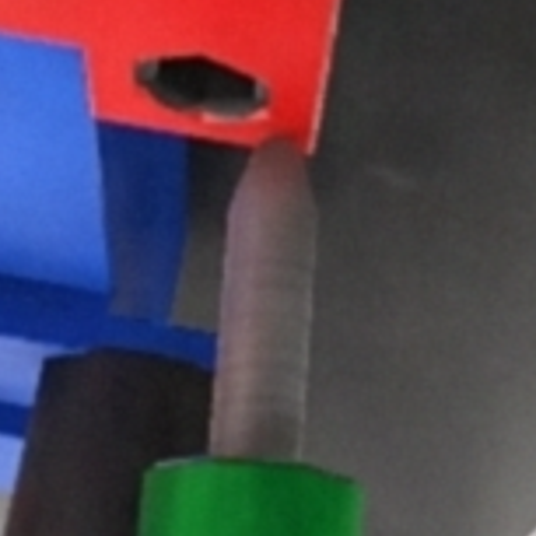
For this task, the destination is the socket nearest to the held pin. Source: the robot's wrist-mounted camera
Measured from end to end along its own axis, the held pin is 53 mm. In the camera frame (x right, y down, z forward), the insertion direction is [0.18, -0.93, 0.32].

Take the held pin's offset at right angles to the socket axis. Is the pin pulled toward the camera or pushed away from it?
pushed
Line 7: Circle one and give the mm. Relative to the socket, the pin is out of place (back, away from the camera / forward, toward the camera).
Back, away from the camera, 5 mm
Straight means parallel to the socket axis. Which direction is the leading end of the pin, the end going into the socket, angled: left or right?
left
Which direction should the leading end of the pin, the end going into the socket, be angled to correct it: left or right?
right
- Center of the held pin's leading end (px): (278,142)
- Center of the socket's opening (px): (201,90)
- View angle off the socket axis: 65°
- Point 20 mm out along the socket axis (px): (141,371)
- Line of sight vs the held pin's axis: 66°
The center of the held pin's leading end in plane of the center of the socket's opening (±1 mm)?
Yes
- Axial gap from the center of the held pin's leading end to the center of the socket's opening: 1 mm
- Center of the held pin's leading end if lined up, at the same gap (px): (199,97)
